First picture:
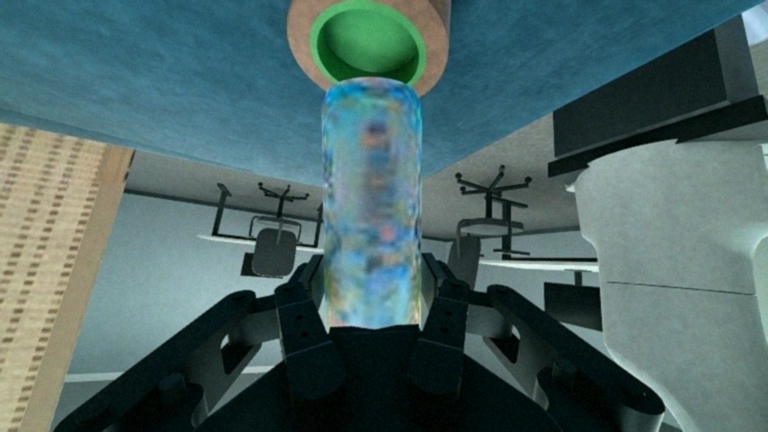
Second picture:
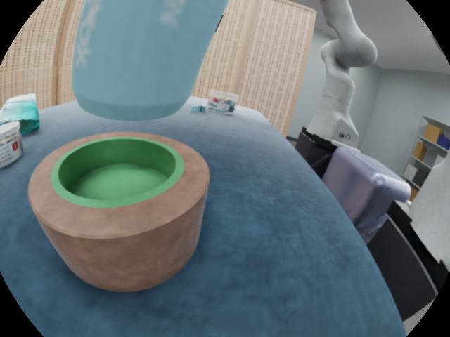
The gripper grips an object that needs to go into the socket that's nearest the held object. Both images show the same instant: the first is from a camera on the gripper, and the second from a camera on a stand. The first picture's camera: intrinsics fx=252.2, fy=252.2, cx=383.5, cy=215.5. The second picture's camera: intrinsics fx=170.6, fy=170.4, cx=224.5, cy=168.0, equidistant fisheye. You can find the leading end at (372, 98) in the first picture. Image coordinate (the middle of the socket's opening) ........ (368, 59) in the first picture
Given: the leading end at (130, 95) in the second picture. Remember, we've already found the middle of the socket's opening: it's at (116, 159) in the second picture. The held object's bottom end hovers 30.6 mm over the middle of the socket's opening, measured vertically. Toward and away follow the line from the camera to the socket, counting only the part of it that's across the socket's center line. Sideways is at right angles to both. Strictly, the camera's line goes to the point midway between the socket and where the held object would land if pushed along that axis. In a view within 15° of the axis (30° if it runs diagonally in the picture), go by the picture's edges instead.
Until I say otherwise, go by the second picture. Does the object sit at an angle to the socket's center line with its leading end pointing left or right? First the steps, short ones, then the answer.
Leading end at (130, 95)
30 mm back along its center line: (144, 30)
If it were straight, that would be at (140, 32)
The difference has a component of 2.5 px right
At about 2.25 px/mm, that's 2.5 / 2.25 = 1.1 mm
Its rear end leans asin(1.1 / 30) = 2° that way, so its leading end points left
So: Left

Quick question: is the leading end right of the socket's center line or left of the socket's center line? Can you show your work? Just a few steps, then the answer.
Leading end at (130, 95), socket at (116, 159)
Gap along the axis ≈ 30.6 mm
Pushed straight in, it lands at (129, 155)
Its miss has a component of 13.1 px right
Scale that way ≈ 1.89 px/mm
Offset = 13.1 / 1.89 = 6.9 mm
So: Right

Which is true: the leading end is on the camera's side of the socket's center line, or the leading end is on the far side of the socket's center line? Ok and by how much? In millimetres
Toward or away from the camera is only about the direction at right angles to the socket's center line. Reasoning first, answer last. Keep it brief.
The second picture: leading end at (130, 95), socket at (116, 159)
The first picture: leading end at (372, 98), socket at (368, 59)
Let g be the gap along the axis, d the offset away from the second picture's camera, and s the offset to the right in the second picture
s ≈ 6.9 mm
In the second picture it looks 29.2 mm out along the axis: 0.9 g + 0.43 d - 0.02 s = 29.2
In the first picture it looks 18.1 mm out along the axis: 0.74 g - 0.62 d - 0.26 s = 18.1
Solving: g = 30.5 mm, d = 4.3 mm
So: Far side, 4.3 mm

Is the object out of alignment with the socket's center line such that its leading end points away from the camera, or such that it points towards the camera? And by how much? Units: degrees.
Away, 15°
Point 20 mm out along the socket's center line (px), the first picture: (364, 88)
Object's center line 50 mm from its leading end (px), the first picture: (372, 188)
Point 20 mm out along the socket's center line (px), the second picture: (114, 119)
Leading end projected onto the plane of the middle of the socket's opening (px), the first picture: (377, 52)
